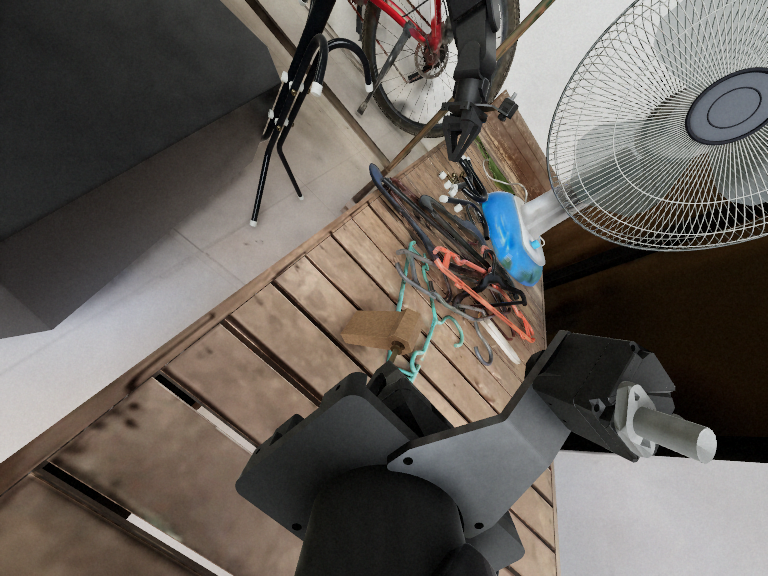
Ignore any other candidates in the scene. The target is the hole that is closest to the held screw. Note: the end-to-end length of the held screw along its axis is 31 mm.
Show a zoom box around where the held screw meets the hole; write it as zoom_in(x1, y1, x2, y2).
zoom_in(370, 310, 470, 410)
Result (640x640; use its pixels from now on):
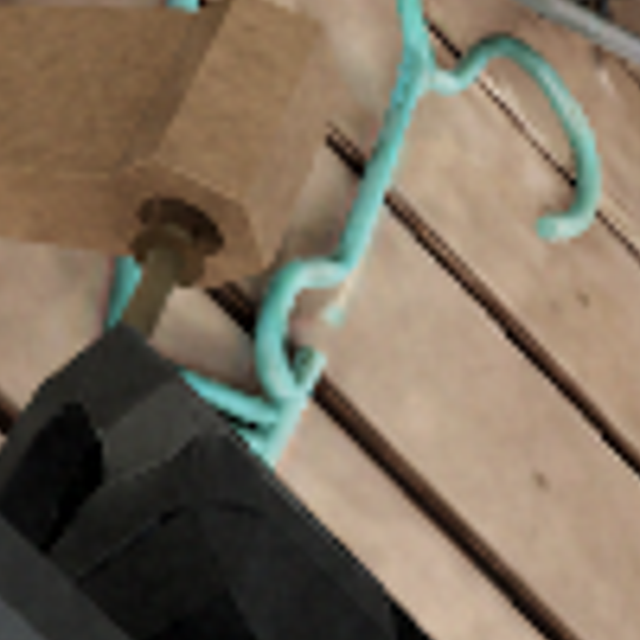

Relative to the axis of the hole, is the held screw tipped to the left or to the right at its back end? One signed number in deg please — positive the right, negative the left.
+0.1

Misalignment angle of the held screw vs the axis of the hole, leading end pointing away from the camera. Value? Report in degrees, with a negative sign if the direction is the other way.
+4.9

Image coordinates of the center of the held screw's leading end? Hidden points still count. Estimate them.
(174, 243)

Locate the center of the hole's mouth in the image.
(179, 227)

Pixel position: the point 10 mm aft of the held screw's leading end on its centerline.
(148, 299)

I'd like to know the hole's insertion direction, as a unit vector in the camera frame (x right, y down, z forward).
[0.40, -0.60, 0.69]

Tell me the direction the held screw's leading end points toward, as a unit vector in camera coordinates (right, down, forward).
[0.38, -0.54, 0.75]

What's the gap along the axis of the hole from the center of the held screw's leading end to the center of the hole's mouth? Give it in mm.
5 mm

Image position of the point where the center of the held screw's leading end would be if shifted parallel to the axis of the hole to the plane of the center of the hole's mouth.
(187, 216)
